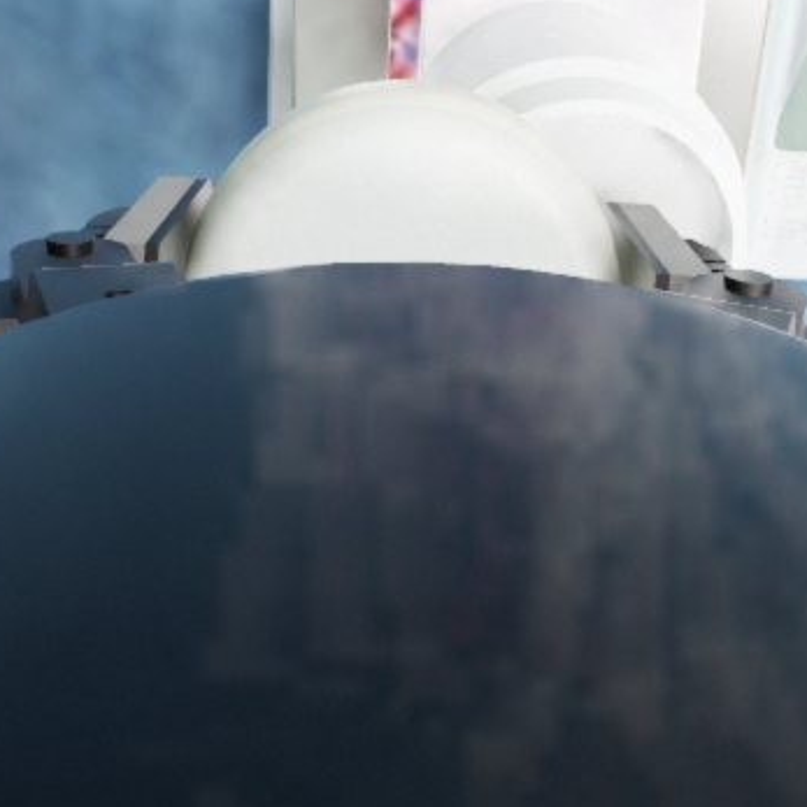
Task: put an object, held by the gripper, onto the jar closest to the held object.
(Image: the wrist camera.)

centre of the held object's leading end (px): [401, 284]
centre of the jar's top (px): [584, 252]
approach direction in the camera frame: [0.02, -0.32, 0.95]
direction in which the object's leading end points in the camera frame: [0.02, -0.16, 0.99]
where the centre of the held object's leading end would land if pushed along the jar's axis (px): [401, 265]
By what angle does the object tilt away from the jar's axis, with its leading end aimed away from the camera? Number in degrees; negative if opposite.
9
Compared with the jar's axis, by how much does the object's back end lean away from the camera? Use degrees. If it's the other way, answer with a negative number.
-9
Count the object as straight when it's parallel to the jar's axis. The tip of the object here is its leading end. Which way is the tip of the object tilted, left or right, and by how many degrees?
Left, 2 degrees
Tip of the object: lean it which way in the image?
Right
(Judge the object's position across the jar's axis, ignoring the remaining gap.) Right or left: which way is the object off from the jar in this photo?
It's off to the left.
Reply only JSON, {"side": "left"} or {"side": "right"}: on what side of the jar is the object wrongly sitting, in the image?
{"side": "left"}
